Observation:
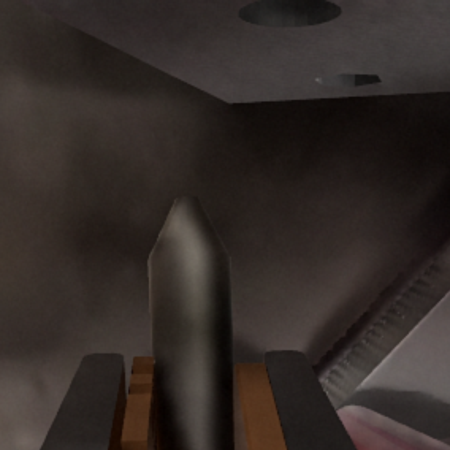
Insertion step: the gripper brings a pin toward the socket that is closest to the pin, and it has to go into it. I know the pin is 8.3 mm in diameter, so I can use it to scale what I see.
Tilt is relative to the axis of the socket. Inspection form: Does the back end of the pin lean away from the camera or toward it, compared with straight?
The back end leans 11° toward the camera.

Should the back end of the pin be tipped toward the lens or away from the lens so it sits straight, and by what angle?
Away from the lens, 11°

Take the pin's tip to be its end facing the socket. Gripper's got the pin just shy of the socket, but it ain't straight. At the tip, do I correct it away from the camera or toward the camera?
Toward

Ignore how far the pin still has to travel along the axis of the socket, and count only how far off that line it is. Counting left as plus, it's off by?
9.4 mm

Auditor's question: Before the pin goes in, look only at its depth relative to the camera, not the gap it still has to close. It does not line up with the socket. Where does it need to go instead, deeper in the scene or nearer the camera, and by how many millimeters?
Nearer the camera, 5.7 mm

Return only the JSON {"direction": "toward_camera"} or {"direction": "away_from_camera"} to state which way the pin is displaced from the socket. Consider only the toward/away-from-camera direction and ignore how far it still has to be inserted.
{"direction": "away_from_camera"}

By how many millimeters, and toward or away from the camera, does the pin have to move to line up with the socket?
5.7 mm toward the camera.

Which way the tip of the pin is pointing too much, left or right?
It points too much to the left.

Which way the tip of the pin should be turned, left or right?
It should be turned to the right.

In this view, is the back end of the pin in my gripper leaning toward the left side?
No
